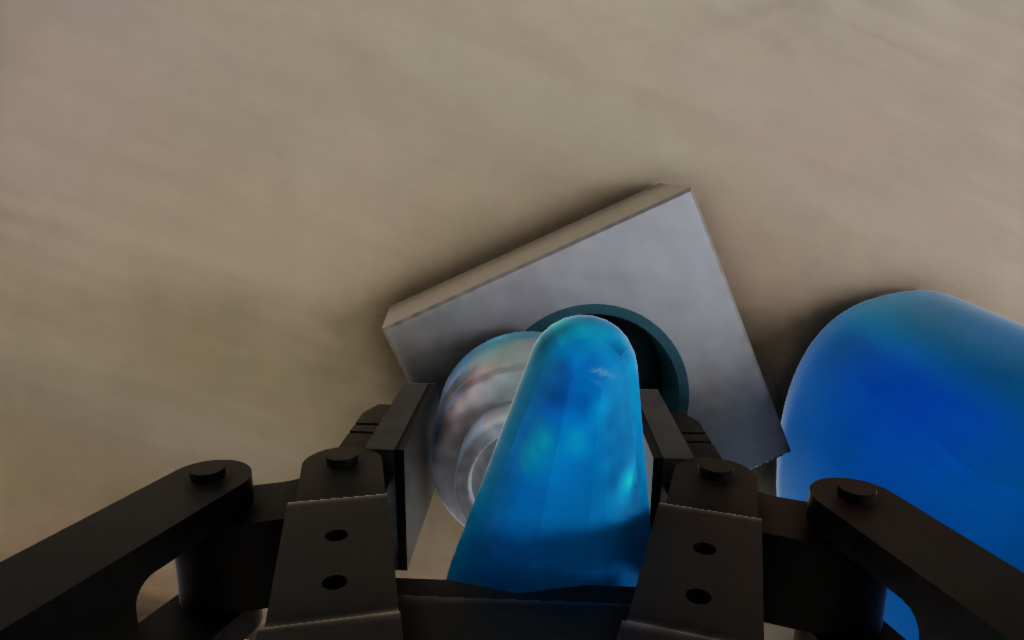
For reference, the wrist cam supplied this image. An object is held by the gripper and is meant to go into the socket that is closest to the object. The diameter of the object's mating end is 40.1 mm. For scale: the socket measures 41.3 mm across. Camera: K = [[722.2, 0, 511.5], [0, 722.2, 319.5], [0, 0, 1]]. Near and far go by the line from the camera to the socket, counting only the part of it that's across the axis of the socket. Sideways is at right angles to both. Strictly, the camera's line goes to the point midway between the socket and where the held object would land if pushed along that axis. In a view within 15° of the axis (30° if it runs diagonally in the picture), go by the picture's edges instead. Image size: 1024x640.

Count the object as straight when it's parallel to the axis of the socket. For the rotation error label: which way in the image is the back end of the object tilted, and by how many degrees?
Left, 7°

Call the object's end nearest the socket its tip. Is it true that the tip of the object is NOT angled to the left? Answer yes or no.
yes

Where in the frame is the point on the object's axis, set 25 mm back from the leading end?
[527, 468]

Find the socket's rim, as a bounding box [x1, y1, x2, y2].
[500, 314, 678, 486]

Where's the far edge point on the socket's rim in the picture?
[624, 478]

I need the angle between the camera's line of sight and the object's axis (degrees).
22

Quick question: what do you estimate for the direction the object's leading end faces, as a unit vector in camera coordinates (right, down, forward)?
[0.04, -0.24, 0.97]

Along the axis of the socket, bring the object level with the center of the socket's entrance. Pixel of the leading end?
[526, 410]
